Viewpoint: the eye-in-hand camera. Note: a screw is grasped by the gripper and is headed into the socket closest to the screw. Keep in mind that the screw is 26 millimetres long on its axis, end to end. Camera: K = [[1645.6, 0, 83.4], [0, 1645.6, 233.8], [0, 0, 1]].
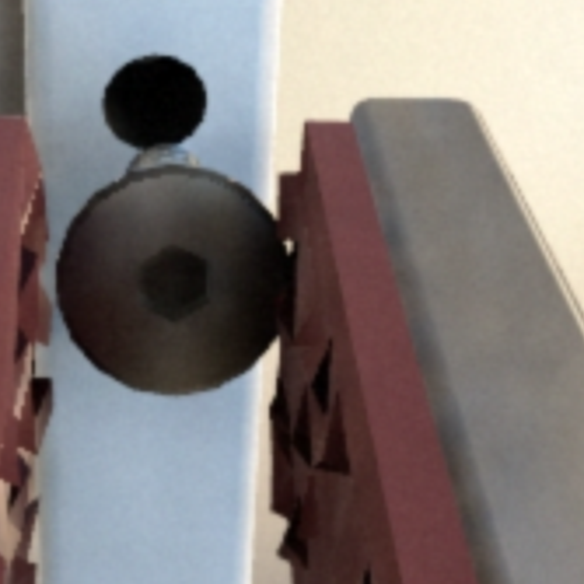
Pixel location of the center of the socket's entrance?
[154, 103]

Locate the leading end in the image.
[164, 182]

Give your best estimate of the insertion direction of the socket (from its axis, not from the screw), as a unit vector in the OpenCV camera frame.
[-0.05, -0.49, 0.87]

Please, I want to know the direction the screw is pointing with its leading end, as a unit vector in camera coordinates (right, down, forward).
[0.03, -0.20, 0.98]

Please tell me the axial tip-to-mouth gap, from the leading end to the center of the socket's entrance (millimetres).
5.4 mm

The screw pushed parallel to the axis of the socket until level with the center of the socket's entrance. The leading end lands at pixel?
[156, 142]

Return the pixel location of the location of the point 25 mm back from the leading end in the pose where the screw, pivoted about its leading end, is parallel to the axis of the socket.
[217, 436]

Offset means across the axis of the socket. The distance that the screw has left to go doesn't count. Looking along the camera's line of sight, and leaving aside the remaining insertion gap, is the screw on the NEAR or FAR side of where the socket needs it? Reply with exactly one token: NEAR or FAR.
FAR

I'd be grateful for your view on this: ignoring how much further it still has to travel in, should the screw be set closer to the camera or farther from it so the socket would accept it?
closer

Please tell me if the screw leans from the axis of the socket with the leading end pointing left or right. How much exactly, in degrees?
Right, 1.0 deg

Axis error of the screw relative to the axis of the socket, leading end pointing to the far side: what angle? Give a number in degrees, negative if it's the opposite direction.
+18.3

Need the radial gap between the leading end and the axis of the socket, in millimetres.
2.6 mm
